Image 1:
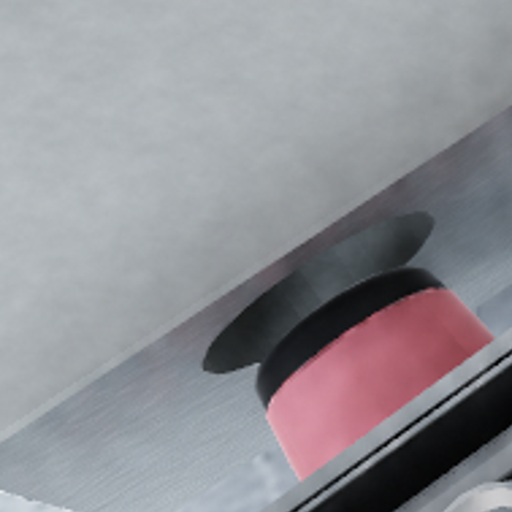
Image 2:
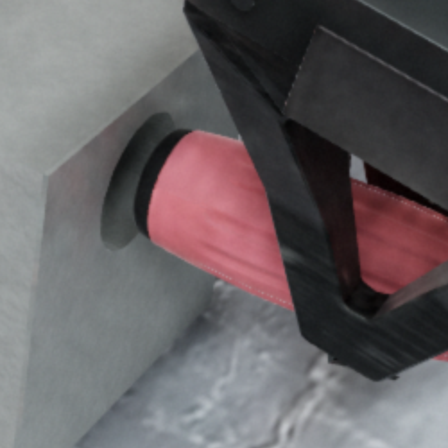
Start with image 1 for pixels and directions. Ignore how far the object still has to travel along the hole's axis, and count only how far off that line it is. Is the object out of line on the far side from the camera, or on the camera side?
On the camera side, 2.1 mm.
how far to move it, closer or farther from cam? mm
farther, 2.1 mm
